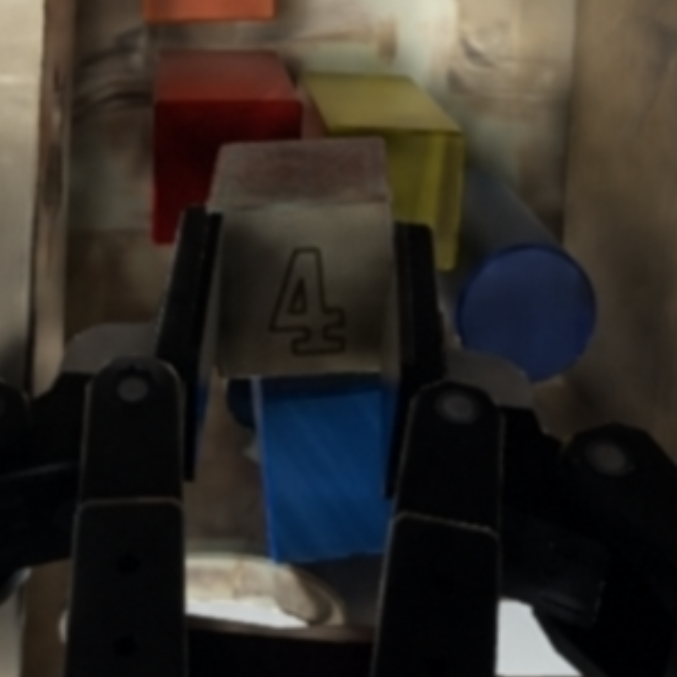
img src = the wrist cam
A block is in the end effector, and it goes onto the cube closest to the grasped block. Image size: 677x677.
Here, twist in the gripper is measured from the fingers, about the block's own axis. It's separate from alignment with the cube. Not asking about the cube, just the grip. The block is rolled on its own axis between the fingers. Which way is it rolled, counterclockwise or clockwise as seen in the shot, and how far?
Counterclockwise, 8.0°

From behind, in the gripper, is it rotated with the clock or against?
against

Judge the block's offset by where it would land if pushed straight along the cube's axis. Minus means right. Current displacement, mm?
-12 mm

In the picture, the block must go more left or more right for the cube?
More left

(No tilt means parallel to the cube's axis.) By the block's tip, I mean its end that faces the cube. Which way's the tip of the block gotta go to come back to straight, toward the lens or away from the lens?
Away

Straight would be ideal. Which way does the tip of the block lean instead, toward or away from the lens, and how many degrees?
Toward the lens, 5.2°

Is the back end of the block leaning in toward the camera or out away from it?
away

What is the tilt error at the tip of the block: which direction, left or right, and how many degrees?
Right, 8.2°

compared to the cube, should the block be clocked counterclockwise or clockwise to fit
clockwise

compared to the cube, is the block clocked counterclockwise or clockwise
counterclockwise

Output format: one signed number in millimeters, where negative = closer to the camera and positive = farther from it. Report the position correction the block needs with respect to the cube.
-6

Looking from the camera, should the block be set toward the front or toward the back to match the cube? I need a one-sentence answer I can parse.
It should be set toward the front.

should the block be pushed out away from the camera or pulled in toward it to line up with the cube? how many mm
pulled in toward the camera, 6 mm
